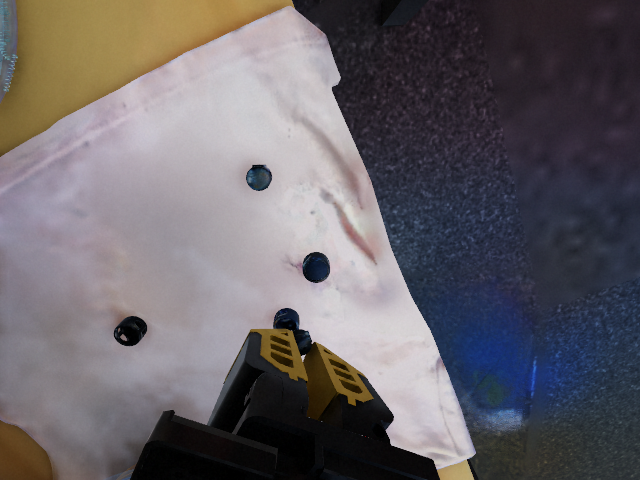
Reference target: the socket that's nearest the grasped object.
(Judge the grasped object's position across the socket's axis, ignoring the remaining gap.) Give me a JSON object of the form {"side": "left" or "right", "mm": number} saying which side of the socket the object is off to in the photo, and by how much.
{"side": "right", "mm": 8.9}
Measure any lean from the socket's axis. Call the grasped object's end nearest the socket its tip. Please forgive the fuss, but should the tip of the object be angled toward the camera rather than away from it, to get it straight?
Yes
